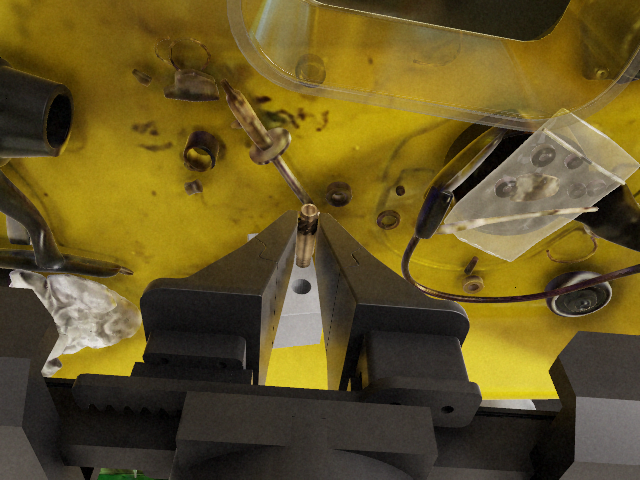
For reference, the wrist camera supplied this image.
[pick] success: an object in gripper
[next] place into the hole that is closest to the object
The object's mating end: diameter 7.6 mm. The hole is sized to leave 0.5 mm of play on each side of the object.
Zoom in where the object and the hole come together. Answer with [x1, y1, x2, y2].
[230, 200, 360, 330]
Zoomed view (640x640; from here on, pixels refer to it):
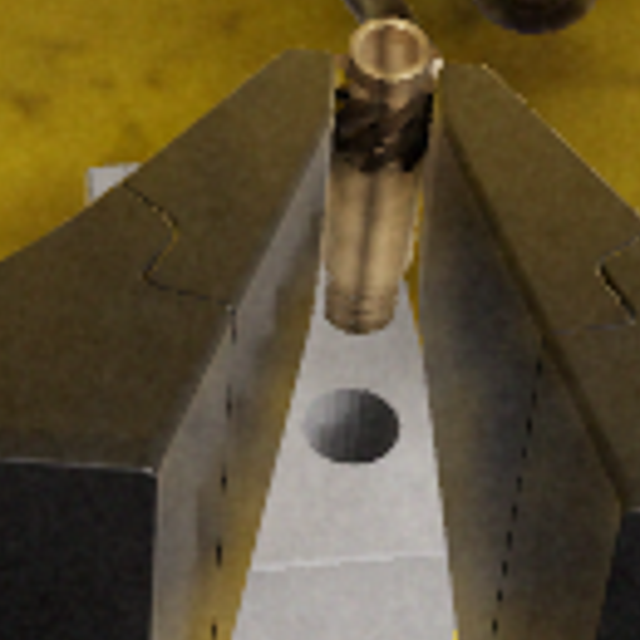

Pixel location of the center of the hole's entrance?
(351, 426)

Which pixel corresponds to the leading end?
(358, 301)

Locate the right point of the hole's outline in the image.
(400, 431)

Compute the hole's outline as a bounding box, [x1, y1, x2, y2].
[301, 388, 400, 465]

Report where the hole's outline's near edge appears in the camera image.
(347, 464)

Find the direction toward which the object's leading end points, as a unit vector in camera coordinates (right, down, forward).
[-0.10, 0.60, 0.80]

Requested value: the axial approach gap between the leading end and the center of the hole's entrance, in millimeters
12.4

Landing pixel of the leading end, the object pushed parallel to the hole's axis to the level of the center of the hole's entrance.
(348, 397)

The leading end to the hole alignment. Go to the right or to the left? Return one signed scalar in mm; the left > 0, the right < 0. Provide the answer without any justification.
-0.5

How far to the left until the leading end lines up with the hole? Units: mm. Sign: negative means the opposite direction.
-0.5

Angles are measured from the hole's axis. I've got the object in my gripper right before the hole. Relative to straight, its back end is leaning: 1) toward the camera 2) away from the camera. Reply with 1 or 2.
1

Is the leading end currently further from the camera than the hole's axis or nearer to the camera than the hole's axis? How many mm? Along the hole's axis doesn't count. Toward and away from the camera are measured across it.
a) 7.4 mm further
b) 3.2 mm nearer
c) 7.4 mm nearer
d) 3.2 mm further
d

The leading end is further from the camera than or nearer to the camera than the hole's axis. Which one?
further
